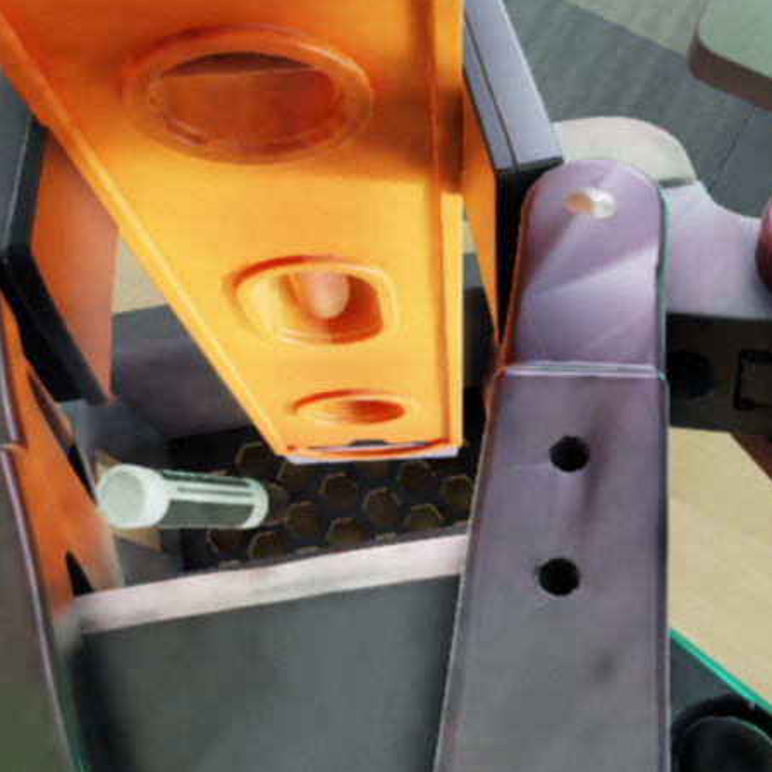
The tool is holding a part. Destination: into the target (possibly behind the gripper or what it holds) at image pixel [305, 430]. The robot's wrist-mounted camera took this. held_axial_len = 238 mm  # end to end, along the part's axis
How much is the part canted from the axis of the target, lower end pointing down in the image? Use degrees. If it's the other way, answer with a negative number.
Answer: 1

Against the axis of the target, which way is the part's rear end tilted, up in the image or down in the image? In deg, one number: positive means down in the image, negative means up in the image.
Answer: -1

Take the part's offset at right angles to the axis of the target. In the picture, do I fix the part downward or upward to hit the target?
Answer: Fix it upward in the picture.

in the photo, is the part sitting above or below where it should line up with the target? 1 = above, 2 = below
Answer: 2

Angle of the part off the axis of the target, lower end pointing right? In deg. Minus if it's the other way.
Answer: 1

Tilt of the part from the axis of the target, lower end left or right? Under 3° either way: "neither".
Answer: neither
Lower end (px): (372, 443)
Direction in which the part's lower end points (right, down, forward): [0.04, 0.26, 0.97]

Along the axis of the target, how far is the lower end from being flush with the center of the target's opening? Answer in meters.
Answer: Hard to tell when looking along the axis: probably 0.004 to 0.035 m. A side view would settle it.
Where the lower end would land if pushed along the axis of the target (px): (375, 456)
